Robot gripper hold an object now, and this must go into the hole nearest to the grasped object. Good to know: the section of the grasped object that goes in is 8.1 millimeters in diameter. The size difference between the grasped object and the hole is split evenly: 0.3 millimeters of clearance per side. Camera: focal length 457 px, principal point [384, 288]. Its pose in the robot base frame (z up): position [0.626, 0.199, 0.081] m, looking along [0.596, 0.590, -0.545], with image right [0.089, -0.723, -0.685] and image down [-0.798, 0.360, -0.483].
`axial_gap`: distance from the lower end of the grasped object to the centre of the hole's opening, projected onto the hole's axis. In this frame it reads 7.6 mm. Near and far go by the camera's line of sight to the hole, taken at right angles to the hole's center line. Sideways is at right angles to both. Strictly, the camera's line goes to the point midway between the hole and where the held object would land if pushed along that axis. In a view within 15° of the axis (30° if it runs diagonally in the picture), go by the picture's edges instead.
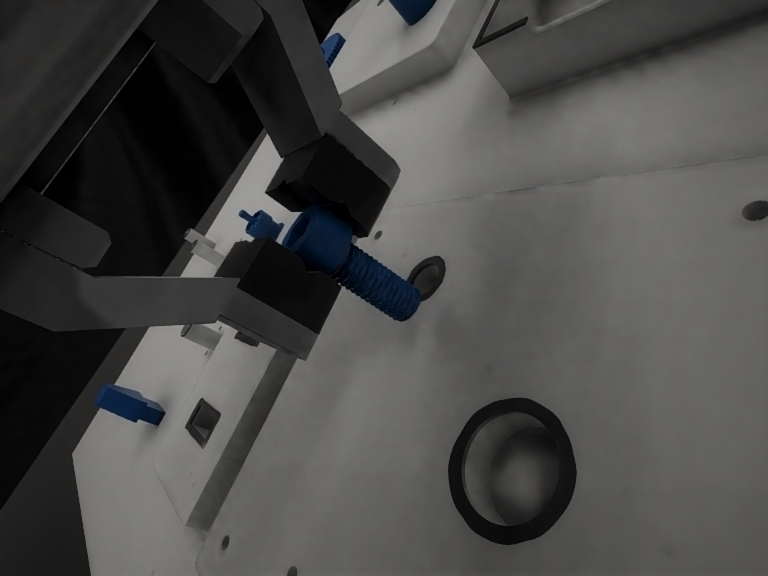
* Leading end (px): [407, 305]
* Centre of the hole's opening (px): [424, 279]
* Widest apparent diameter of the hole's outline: 37 px
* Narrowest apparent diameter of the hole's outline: 22 px
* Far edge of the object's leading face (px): [399, 299]
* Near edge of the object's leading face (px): [415, 312]
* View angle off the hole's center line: 54°
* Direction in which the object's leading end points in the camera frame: [0.73, 0.49, 0.47]
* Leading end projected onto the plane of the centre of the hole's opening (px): [430, 321]
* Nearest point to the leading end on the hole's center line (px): [403, 263]
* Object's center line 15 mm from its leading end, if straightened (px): [356, 269]

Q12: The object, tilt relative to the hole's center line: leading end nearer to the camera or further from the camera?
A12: Nearer

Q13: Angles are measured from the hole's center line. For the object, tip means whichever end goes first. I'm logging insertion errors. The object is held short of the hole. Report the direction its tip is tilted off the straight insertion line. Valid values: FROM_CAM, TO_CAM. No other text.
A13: TO_CAM

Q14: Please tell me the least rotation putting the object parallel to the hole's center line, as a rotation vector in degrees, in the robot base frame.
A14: [4, -3, 0]

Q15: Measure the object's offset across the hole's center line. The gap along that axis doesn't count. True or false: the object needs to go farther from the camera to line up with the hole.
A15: True

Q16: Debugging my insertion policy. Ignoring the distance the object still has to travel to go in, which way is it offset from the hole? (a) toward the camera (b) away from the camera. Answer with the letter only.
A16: a

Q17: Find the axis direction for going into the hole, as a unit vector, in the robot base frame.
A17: [0.00, 0.00, -1.00]

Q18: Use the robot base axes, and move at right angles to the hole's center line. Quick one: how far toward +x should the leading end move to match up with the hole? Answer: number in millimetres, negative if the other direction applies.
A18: 12.8
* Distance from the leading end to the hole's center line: 13.0 mm
